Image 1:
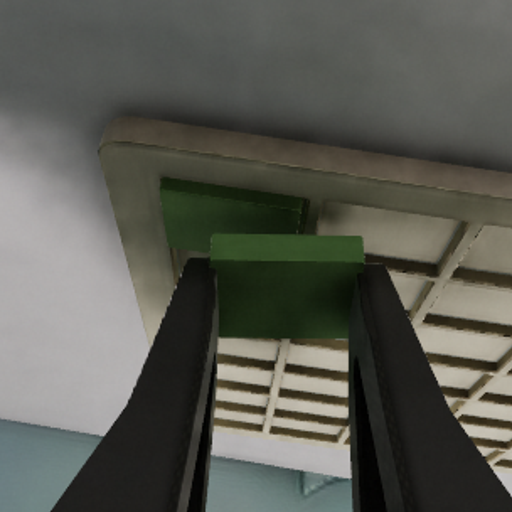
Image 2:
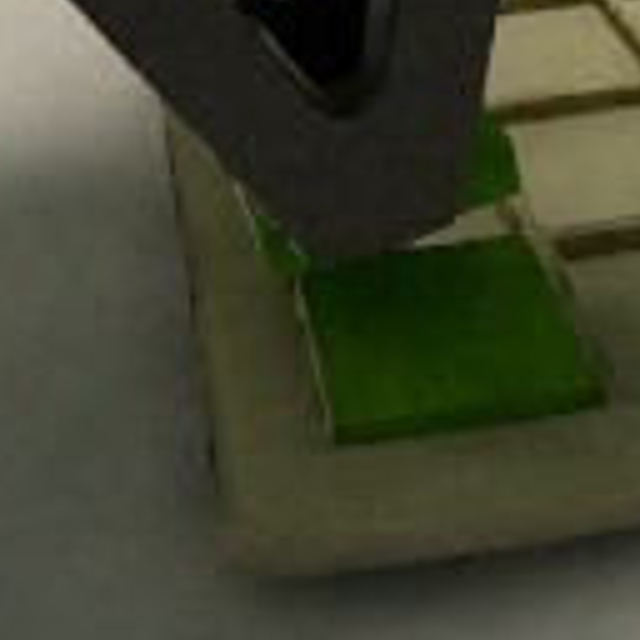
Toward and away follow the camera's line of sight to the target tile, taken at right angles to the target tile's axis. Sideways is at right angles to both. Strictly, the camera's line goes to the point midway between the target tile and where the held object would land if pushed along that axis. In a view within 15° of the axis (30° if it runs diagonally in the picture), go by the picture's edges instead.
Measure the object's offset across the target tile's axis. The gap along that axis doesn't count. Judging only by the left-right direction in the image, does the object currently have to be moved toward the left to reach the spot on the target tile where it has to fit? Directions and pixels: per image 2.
No
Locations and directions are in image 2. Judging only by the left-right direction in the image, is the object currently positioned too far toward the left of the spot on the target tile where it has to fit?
Yes
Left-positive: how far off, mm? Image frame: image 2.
7.4 mm
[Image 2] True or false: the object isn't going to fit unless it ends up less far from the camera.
True
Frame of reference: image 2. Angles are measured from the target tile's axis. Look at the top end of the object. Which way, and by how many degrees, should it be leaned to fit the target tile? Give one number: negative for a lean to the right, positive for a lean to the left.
-13°
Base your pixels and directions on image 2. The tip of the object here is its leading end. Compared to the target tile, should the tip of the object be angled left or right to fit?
Left.
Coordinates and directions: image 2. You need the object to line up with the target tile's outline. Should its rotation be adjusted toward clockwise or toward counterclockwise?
It should be adjusted toward clockwise.
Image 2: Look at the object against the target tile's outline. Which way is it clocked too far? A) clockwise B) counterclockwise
B
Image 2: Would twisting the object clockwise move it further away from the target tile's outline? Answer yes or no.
No
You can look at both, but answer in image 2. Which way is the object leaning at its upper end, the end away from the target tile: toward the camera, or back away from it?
Back away from it
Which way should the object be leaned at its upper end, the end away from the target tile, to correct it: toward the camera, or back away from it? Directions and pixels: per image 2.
Toward the camera
